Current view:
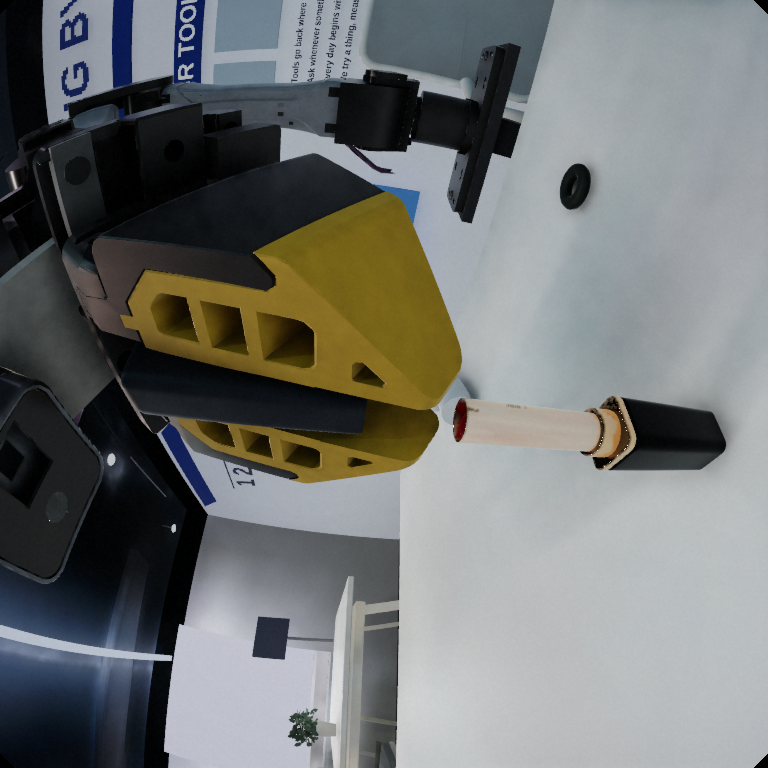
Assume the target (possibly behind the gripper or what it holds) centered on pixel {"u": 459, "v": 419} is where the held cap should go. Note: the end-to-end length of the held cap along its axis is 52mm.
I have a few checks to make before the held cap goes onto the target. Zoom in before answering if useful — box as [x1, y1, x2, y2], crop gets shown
[190, 220, 570, 600]
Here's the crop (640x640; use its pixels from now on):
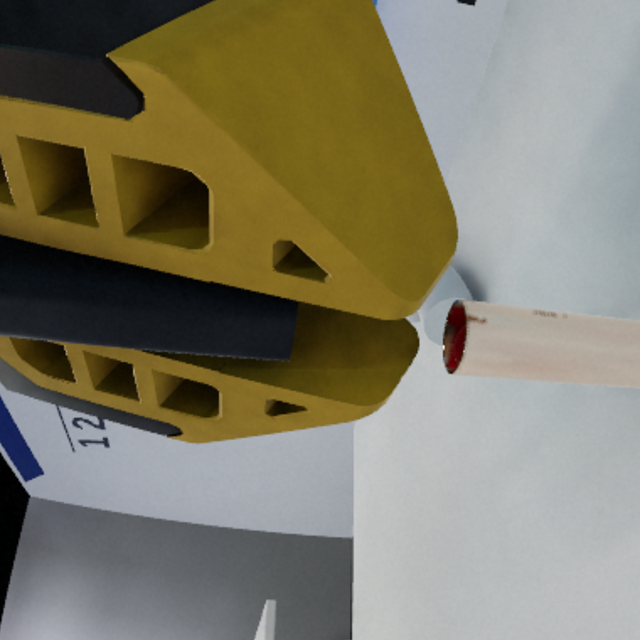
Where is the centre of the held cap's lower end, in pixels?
(294, 289)
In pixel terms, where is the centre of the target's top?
(453, 336)
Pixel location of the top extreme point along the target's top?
(457, 298)
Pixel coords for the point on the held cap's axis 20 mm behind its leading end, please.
(136, 277)
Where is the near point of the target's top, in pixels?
(465, 339)
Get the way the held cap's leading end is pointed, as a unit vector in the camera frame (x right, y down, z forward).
[0.99, 0.08, 0.11]
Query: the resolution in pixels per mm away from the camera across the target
2.5
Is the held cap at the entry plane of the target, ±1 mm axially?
No
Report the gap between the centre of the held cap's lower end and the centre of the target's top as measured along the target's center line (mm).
19.4 mm
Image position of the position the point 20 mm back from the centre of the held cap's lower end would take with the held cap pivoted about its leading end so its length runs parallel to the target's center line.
(137, 270)
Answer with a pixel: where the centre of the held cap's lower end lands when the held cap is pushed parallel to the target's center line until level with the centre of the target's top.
(444, 306)
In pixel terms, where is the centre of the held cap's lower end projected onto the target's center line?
(293, 319)
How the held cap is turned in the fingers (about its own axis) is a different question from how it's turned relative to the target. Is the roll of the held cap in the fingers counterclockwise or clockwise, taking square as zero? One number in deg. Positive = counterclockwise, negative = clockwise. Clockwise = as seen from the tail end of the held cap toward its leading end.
-4
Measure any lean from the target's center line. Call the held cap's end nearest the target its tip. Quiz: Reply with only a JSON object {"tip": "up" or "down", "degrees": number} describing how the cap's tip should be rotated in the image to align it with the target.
{"tip": "down", "degrees": 3}
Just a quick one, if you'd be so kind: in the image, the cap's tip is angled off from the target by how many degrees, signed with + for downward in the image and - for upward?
-3°
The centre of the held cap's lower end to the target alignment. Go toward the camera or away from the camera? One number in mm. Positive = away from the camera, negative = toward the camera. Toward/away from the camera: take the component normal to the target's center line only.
-5.2
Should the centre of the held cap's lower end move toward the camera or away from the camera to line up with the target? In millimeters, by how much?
Toward, 5.2 mm
